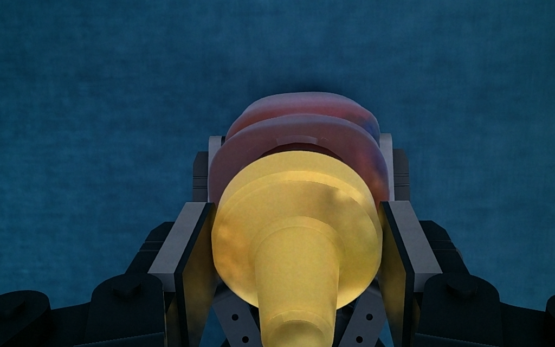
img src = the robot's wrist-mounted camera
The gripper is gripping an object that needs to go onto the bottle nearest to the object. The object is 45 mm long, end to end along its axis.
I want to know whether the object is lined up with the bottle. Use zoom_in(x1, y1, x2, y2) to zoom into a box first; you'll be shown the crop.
zoom_in(70, 37, 380, 347)
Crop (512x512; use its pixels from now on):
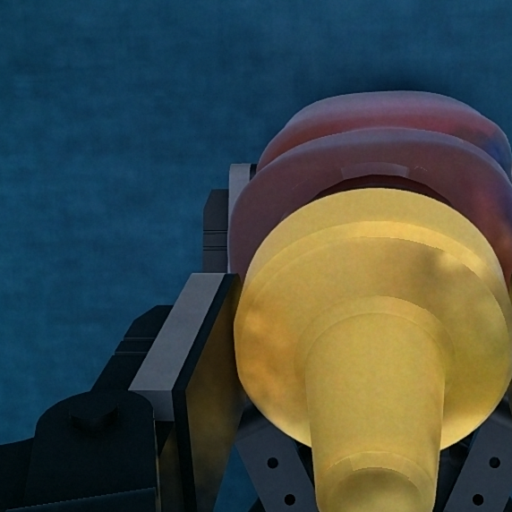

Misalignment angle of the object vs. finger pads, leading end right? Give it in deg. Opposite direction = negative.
-1

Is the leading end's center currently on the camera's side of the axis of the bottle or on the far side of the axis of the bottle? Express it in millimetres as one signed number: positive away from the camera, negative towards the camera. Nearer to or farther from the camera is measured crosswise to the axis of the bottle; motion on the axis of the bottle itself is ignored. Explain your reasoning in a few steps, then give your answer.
Leading end at x=374, y=306, bottle at x=377, y=290
Gap along the axis ≈ 9.6 mm
Pushed straight on, it lands at x=375, y=288
Its miss has a component of 1.9 px towards the camera
Scale that way ≈ 5.67 px/mm
Offset = 1.9 / 5.67 = 0.3 mm
Final answer: -0.3

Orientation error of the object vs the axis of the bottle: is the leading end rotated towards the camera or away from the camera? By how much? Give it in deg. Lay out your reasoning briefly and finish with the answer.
If it were straight, the object would be seen about 18° from end-on
It's seen about 32° from end-on
Its back end leans 32 - 18 = 14° away from the camera, so its leading end points towards the camera
Final answer: 14° towards

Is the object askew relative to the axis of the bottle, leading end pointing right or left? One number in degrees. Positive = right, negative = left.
-1

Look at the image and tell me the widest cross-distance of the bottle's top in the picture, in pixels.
217

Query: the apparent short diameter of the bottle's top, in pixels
204

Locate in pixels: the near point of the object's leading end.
x=378, y=185

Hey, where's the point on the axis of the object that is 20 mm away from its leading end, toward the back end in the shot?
x=374, y=383

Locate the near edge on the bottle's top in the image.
x=380, y=182

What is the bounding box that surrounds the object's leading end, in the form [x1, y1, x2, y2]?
[242, 186, 505, 411]

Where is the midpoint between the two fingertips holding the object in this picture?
x=374, y=345

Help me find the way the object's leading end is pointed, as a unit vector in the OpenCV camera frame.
[0.03, -0.46, 0.89]

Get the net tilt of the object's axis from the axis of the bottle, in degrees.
14
